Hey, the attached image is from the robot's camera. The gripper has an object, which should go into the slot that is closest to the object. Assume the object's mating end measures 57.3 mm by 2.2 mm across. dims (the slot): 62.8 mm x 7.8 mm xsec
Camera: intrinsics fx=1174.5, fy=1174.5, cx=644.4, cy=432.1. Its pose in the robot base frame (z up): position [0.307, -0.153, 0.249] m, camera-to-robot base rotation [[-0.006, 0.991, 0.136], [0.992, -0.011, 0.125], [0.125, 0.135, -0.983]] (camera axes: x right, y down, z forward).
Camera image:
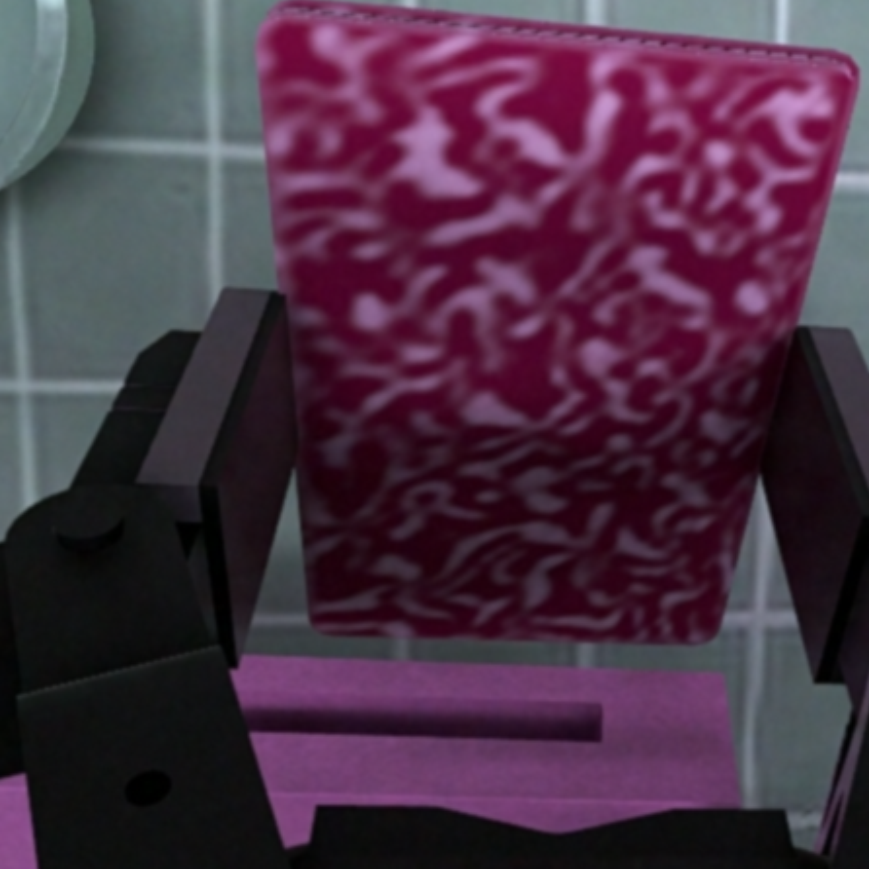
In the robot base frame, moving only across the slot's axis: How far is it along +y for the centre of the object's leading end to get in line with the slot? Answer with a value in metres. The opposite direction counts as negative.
-0.0149
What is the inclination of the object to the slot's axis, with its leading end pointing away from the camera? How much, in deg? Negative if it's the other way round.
-1
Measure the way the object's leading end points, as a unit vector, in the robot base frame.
[0.84, -0.05, -0.55]
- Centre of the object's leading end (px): (518, 636)
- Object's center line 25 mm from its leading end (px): (529, 511)
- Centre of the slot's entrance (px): (412, 716)
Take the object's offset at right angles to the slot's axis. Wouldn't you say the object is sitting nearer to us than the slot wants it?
Yes
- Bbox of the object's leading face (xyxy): [315, 625, 711, 647]
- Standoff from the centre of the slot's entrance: 0.0324 m
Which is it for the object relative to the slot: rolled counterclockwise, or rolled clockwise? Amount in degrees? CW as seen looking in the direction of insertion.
0°
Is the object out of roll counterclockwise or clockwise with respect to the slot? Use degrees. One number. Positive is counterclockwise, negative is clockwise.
0
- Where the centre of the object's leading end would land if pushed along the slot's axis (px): (504, 763)
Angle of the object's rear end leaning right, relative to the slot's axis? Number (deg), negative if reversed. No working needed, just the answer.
-1
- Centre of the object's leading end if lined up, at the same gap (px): (414, 586)
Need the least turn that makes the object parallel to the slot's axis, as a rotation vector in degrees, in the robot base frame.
[0, 1, -1]
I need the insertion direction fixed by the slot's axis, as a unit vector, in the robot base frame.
[0.83, -0.06, -0.56]
